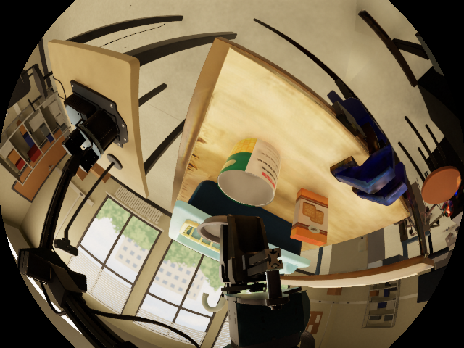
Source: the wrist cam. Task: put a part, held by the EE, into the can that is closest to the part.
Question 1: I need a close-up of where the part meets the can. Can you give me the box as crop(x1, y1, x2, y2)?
crop(180, 130, 310, 260)
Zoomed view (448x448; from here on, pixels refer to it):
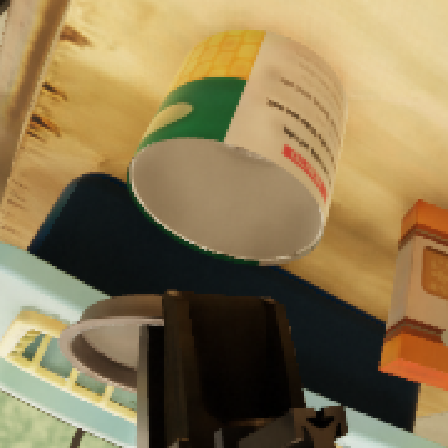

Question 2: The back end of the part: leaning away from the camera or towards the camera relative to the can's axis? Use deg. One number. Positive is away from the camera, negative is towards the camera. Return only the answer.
-5.1

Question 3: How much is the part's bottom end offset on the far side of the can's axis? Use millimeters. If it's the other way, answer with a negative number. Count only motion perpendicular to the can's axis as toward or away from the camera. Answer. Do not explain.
5.3
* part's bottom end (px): (178, 341)
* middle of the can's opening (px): (224, 205)
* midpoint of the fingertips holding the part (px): (201, 305)
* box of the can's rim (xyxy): [133, 136, 320, 258]
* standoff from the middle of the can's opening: 45.6 mm
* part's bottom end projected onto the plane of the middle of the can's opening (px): (225, 215)
